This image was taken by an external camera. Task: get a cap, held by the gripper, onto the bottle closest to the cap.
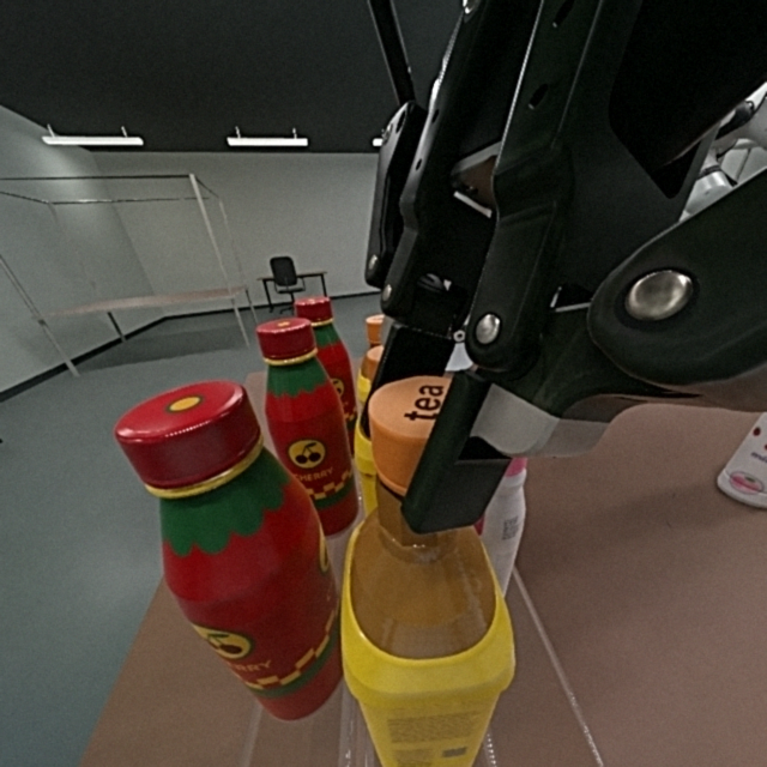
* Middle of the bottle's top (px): (415, 472)
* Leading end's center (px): (424, 458)
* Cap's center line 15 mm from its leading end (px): (424, 418)
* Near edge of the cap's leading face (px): (426, 503)
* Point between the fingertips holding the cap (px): (411, 466)
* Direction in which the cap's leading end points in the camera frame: [0.08, 0.88, 0.47]
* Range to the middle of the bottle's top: 8.4 cm
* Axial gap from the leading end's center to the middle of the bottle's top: 2.5 mm
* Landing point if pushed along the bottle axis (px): (424, 464)
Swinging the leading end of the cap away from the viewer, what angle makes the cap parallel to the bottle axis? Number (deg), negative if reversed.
-1
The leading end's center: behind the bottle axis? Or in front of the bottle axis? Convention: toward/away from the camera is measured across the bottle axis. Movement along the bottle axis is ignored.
Behind
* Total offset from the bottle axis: 4.3 mm
